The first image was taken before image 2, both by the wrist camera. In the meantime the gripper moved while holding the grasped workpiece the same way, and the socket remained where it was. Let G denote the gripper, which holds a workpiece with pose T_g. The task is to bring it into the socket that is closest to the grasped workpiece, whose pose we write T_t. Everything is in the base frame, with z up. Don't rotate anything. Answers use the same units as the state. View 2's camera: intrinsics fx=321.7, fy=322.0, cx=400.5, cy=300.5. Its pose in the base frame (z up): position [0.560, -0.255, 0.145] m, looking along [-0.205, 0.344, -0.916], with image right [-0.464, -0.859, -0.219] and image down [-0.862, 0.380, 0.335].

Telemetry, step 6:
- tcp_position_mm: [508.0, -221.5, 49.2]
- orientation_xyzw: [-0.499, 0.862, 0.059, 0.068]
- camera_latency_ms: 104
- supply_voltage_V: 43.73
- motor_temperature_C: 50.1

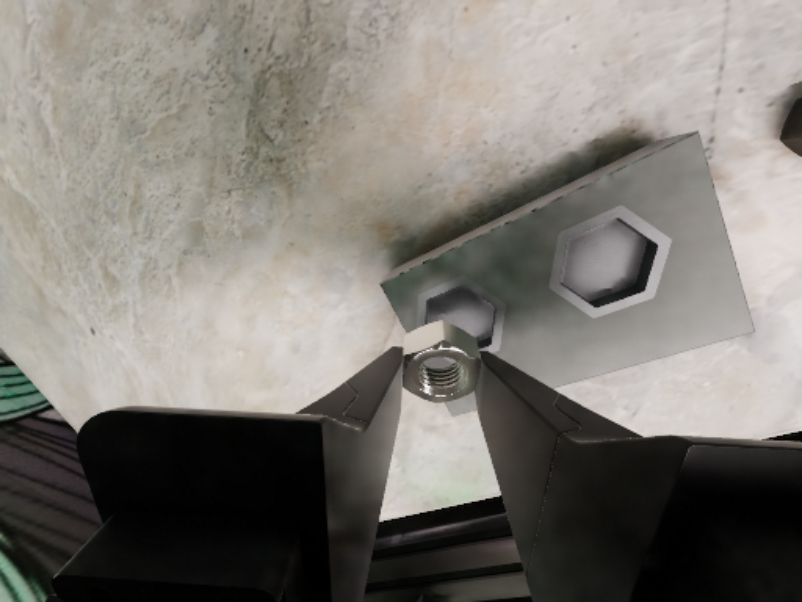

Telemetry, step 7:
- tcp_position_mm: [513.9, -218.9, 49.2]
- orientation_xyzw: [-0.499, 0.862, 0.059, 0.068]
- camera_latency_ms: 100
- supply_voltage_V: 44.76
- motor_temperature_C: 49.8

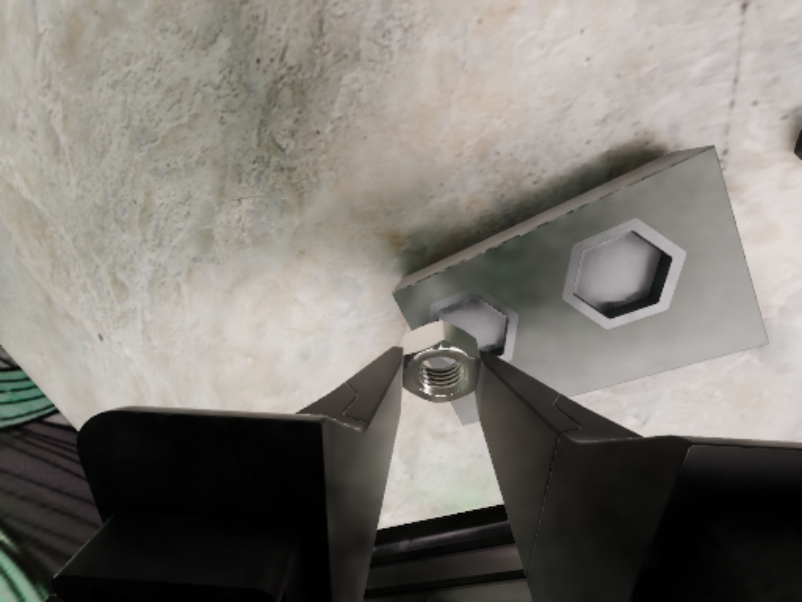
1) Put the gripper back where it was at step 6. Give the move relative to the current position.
[-5.9, -2.6, 0.0]
